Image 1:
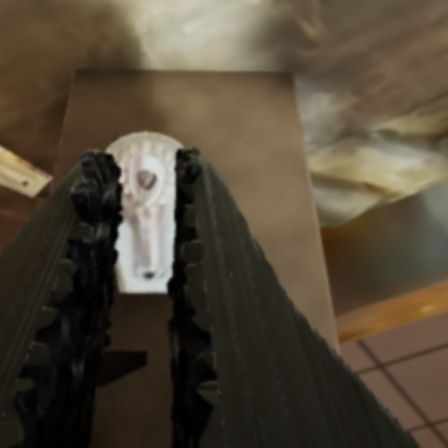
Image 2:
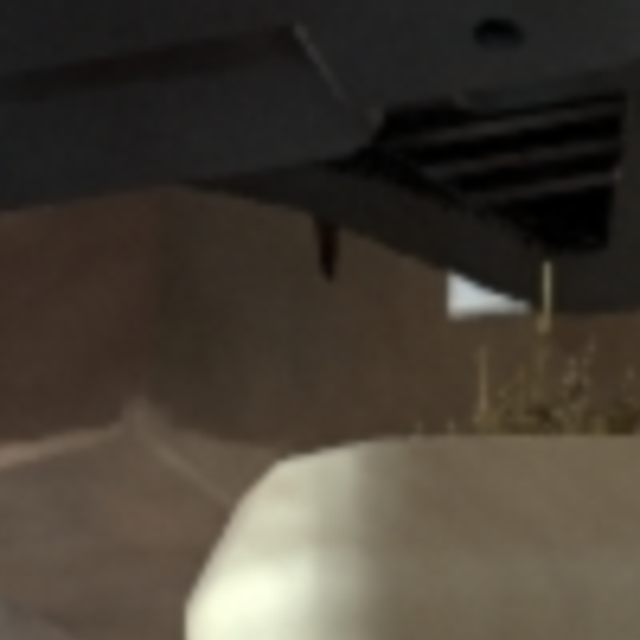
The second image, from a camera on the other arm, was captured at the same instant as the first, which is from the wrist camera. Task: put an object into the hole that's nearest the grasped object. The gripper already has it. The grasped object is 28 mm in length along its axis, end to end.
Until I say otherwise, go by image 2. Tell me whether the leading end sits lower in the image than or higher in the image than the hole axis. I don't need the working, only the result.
Lower
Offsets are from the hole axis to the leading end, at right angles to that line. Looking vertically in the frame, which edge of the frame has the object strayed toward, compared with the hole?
The bottom edge
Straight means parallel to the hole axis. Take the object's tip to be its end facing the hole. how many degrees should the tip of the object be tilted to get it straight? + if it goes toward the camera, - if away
-5.1°
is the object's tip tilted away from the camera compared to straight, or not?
no
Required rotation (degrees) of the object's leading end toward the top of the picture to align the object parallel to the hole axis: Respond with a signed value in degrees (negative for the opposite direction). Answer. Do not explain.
-3.0
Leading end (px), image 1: (149, 290)
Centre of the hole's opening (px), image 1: (95, 368)
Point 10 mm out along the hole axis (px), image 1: (92, 328)
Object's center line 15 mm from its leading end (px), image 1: (147, 211)
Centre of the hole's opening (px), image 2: (325, 205)
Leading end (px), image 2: (450, 276)
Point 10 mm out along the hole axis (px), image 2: (422, 179)
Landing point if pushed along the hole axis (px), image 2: (349, 302)
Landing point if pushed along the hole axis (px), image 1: (150, 332)
